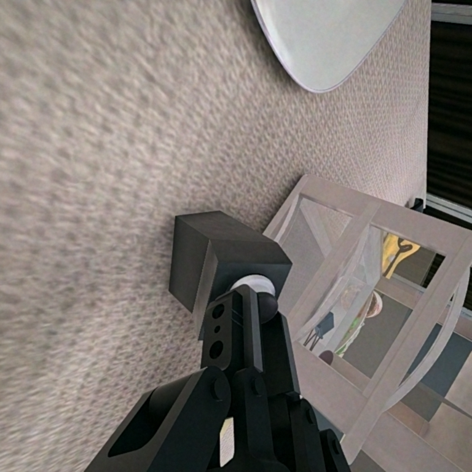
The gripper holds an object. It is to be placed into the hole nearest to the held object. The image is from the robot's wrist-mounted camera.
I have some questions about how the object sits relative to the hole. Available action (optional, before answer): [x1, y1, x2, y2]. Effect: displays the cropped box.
[190, 230, 290, 330]
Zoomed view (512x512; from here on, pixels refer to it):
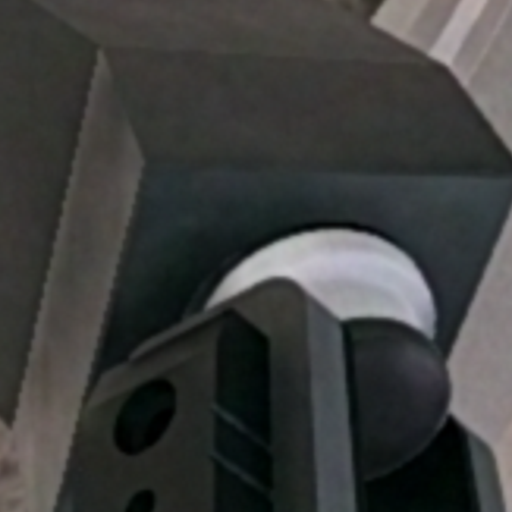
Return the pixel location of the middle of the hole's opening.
(299, 320)
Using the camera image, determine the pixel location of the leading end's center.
(311, 319)
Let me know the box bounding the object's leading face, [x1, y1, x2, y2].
[196, 224, 423, 407]
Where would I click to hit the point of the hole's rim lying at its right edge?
(413, 266)
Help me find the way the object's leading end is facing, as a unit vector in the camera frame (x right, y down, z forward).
[-0.22, -0.49, 0.84]
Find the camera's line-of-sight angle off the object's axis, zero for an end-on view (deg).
44°
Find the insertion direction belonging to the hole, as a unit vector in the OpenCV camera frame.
[-0.28, -0.52, 0.80]
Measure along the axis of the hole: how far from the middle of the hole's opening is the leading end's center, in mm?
4.3 mm
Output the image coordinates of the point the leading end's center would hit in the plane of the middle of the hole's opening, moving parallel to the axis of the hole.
(297, 290)
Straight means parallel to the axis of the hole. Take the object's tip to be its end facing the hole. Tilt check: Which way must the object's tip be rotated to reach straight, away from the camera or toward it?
The tip must be rotated 4° toward the camera.
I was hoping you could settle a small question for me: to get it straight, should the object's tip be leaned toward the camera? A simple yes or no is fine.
Yes
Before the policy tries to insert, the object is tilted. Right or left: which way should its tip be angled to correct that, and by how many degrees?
Left, 2 degrees
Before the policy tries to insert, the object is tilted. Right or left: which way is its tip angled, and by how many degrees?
Right, 2 degrees
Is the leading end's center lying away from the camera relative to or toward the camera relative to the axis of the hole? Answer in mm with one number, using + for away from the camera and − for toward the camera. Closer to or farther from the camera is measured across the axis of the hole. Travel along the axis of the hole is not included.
-4.3
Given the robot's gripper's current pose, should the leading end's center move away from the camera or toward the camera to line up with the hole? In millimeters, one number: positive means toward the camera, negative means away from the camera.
-4.3
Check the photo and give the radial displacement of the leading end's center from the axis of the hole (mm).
4.4 mm
